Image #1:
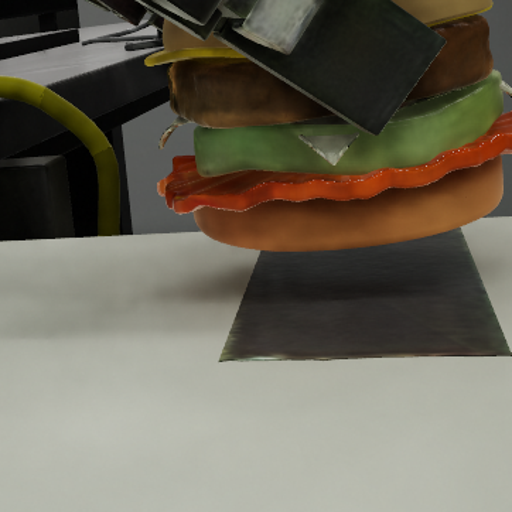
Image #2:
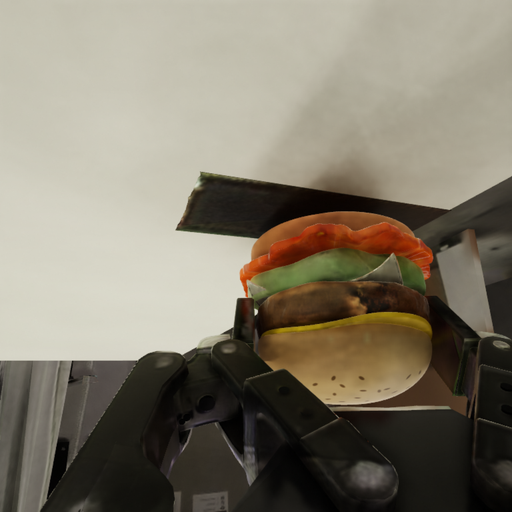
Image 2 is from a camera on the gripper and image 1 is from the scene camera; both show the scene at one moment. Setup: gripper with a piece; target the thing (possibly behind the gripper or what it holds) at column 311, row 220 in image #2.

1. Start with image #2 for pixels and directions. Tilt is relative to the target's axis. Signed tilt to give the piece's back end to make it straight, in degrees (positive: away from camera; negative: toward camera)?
+3°

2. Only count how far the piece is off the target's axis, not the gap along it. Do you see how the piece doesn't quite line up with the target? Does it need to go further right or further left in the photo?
It needs to go further left.

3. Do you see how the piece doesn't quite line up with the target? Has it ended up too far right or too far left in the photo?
It's ended up too far right.

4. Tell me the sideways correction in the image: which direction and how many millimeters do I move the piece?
Left, 6 mm
